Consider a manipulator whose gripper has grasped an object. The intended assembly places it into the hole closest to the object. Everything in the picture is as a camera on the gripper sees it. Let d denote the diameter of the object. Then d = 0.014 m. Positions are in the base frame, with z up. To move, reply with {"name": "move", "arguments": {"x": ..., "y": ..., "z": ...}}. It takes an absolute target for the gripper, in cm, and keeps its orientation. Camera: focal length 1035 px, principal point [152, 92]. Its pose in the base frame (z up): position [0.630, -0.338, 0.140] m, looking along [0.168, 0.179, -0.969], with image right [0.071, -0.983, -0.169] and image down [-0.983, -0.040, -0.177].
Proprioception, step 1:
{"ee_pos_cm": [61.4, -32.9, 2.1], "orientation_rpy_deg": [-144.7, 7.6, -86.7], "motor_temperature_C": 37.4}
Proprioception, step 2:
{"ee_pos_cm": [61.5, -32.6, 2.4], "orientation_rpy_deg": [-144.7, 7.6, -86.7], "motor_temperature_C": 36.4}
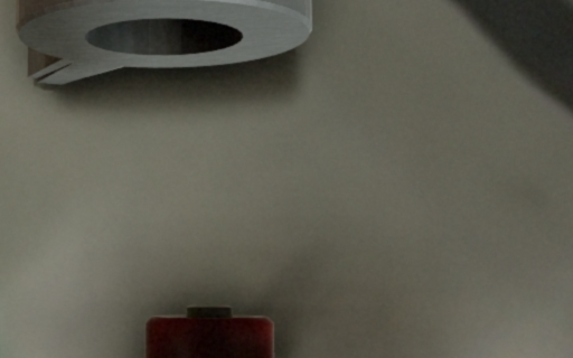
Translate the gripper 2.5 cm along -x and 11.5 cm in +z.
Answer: {"name": "move", "arguments": {"x": 59.0, "y": -32.6, "z": 13.9}}
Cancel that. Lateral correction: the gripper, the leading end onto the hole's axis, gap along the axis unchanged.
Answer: {"name": "move", "arguments": {"x": 61.5, "y": -32.1, "z": 2.6}}
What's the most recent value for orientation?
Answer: [-144.7, 7.6, -86.7]
